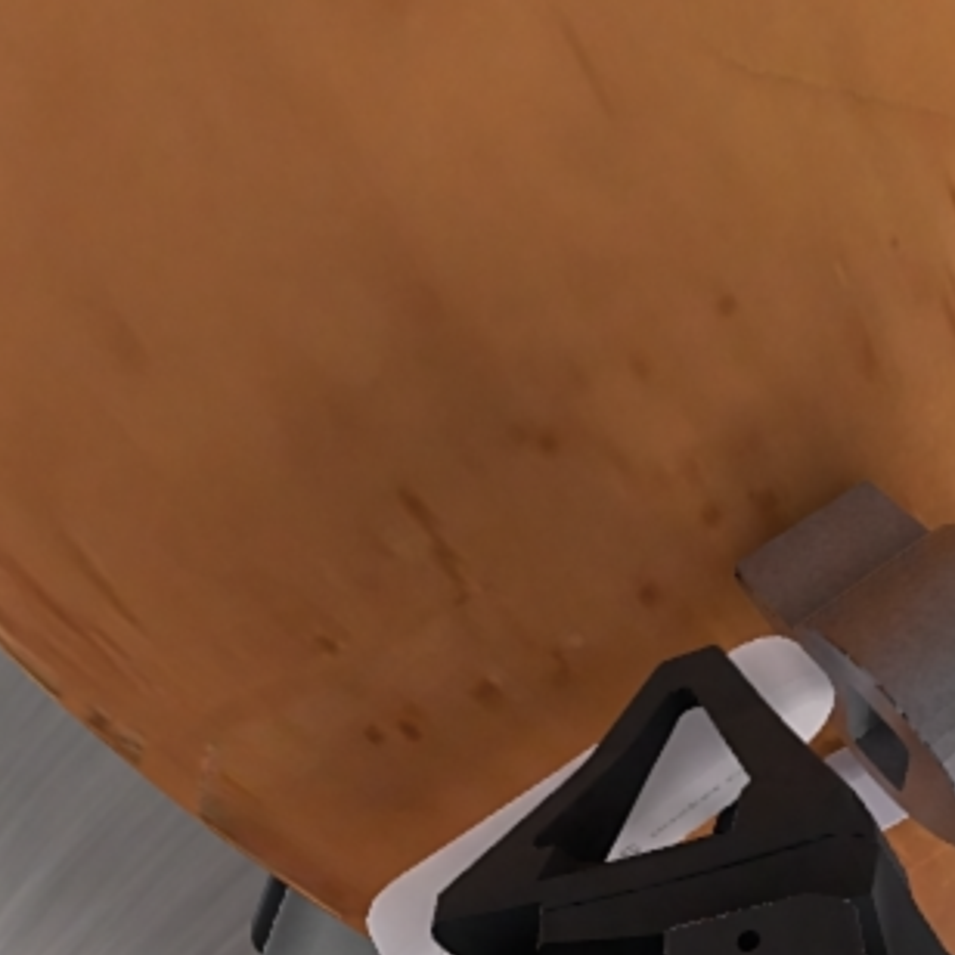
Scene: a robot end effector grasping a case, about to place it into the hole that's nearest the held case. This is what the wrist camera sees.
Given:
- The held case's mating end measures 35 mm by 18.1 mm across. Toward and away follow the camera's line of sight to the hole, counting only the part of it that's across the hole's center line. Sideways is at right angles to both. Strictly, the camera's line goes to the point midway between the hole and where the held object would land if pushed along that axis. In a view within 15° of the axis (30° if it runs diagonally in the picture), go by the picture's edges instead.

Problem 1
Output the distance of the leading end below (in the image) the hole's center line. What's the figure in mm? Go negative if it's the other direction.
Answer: -21.7
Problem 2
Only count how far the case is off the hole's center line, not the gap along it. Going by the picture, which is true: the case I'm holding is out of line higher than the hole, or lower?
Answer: higher
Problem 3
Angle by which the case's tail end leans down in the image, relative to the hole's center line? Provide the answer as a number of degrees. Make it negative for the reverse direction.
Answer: 1
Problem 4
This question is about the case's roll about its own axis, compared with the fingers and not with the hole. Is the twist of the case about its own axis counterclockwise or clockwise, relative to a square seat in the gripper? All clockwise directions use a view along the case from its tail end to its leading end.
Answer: clockwise
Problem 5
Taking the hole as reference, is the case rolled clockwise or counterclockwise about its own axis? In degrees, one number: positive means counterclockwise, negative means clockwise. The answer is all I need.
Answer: 1
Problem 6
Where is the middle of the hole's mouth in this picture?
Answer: (876, 742)
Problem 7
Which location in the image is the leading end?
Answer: (816, 668)
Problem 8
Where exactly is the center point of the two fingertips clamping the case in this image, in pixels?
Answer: (728, 717)
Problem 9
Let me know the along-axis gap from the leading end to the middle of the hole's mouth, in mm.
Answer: 1.3
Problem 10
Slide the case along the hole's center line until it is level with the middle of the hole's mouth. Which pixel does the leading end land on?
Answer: (821, 664)
